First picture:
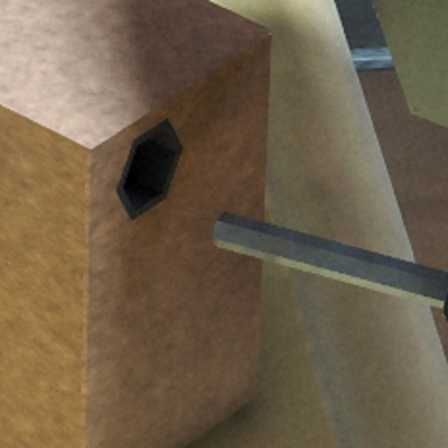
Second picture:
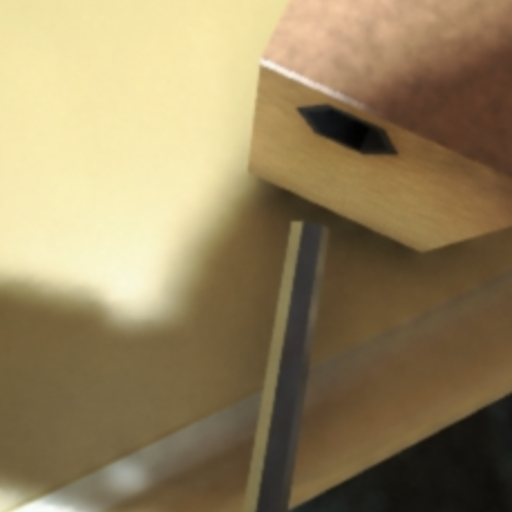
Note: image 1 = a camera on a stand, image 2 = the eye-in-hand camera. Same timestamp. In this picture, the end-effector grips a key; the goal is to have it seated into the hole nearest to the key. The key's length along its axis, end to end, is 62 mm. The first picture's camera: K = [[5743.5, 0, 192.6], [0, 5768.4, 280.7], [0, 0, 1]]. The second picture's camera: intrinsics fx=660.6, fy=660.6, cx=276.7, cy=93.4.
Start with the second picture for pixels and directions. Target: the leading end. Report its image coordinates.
(310, 225)

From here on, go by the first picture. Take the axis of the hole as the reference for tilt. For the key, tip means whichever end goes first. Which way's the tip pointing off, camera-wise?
Toward the camera.

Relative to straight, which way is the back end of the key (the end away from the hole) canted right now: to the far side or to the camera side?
Far side

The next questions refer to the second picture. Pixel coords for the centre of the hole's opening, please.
(346, 131)

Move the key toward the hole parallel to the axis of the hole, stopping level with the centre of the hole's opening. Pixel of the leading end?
(346, 142)

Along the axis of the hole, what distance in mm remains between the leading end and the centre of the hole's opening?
10.7 mm

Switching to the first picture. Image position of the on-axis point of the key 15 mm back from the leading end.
(332, 259)

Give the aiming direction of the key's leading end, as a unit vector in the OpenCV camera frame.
[-0.90, -0.25, 0.35]

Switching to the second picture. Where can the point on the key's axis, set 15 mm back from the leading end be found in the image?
(288, 365)

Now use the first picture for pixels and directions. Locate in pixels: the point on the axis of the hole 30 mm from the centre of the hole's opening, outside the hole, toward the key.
(342, 265)

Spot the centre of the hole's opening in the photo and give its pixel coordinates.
(149, 169)

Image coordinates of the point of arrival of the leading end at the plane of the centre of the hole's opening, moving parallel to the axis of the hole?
(152, 195)

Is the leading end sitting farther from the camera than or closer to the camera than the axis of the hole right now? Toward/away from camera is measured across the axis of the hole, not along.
Farther

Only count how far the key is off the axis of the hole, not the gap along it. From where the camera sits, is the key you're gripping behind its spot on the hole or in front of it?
Behind

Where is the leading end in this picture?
(219, 228)

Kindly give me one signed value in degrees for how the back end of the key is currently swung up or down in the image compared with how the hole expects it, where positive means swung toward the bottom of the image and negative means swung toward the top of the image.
-10°

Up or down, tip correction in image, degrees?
Up 10°

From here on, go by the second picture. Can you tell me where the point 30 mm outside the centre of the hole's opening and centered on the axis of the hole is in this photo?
(231, 396)

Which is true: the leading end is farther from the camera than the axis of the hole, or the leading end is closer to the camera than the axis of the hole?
Farther

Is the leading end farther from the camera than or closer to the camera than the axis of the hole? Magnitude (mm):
4.2 mm farther
